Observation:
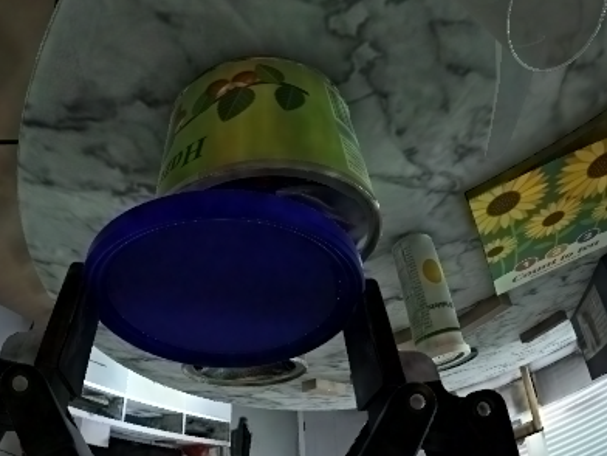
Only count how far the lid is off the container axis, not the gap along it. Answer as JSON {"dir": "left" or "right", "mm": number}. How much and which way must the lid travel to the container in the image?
{"dir": "right", "mm": 14.5}
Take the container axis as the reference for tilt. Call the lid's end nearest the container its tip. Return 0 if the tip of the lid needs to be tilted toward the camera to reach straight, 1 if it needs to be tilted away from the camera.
0
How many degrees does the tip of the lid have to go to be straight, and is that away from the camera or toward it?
8°, toward the camera
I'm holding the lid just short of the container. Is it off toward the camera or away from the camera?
It's off toward the camera.
